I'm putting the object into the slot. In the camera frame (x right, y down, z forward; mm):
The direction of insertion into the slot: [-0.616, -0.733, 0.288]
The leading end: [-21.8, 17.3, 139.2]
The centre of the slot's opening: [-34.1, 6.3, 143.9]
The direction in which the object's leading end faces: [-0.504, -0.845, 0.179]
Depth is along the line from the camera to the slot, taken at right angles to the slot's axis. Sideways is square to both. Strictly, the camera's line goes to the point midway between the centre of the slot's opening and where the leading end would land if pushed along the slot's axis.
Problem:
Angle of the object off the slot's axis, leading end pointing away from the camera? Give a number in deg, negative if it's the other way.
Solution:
-8
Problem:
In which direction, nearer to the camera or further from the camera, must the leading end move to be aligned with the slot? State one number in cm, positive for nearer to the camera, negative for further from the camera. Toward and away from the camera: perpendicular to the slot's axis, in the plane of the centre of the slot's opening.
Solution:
-0.02
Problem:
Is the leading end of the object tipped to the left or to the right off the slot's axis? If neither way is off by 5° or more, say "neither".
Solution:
right
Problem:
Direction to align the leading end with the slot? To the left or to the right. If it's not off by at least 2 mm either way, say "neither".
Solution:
left
